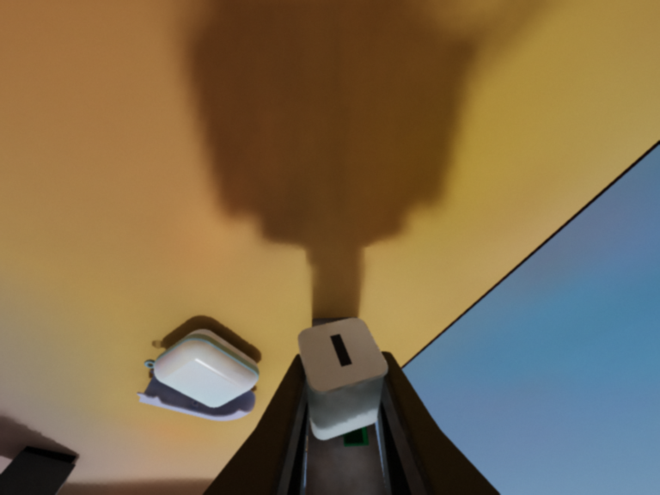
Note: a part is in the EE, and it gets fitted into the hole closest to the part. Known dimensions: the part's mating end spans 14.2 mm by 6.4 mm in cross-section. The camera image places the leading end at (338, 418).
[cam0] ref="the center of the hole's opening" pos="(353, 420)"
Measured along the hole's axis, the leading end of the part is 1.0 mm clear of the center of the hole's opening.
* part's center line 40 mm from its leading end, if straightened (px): (339, 356)
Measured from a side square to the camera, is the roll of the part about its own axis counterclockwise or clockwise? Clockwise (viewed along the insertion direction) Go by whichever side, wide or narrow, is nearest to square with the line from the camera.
counterclockwise
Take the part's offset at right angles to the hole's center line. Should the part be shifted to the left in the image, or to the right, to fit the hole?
It should be shifted to the right.
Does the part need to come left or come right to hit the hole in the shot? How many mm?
Right, 6.6 mm
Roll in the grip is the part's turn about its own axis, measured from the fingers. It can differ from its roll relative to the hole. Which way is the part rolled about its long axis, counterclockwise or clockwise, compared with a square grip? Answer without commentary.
counterclockwise
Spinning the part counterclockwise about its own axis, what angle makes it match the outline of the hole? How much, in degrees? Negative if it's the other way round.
-14
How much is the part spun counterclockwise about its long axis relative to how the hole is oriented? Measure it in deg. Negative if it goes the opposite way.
14
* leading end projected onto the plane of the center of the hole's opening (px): (338, 419)
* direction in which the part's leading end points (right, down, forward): [0.00, 0.86, 0.51]
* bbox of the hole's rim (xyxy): [342, 400, 367, 443]
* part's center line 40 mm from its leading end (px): (340, 357)
